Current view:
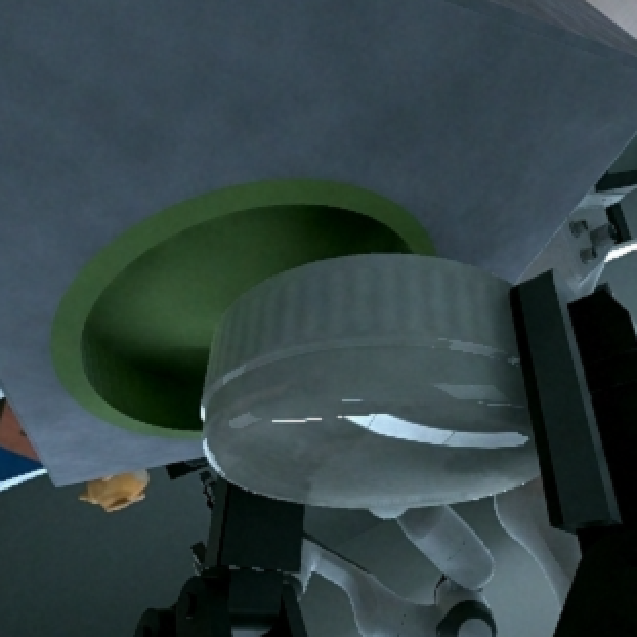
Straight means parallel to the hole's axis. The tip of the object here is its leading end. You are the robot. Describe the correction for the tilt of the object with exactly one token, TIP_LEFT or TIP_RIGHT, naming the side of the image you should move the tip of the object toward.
TIP_LEFT

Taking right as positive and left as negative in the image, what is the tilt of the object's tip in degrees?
21.7°

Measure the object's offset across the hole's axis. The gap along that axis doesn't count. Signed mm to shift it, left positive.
20 mm

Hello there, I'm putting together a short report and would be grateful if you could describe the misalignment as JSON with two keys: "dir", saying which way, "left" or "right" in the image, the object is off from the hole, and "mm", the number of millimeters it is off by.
{"dir": "right", "mm": 20}
